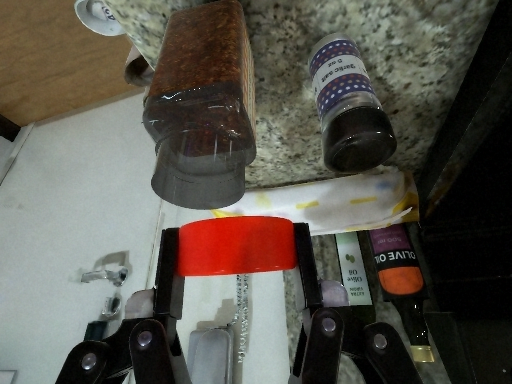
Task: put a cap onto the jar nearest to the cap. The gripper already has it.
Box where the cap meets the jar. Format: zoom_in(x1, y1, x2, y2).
zoom_in(90, 70, 400, 380)
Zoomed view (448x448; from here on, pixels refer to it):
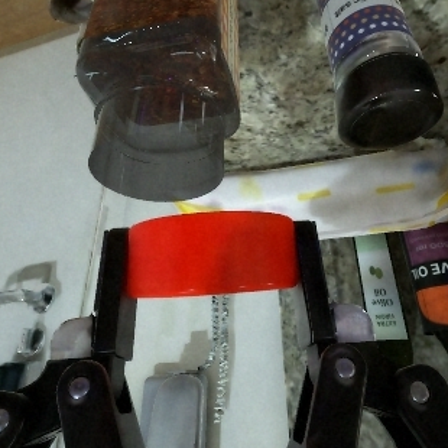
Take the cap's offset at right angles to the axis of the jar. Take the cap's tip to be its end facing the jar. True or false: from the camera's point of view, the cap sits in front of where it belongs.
True
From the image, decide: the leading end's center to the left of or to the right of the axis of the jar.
Right
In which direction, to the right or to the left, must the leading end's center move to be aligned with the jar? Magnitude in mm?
21 mm left
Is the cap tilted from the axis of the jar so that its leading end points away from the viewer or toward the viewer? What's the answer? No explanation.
Toward
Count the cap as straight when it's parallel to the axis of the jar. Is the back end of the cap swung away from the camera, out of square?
Yes
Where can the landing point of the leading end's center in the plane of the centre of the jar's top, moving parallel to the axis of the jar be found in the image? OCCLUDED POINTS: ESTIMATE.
(213, 170)
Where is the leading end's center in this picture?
(212, 226)
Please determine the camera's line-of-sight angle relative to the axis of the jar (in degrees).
60
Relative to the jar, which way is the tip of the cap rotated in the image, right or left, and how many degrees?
Left, 4 degrees
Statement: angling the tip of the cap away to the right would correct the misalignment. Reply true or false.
true
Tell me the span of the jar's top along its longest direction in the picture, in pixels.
137
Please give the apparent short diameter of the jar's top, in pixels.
67
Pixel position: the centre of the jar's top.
(158, 173)
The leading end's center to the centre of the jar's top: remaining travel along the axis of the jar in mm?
23 mm
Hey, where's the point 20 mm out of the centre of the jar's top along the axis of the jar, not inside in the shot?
(153, 222)
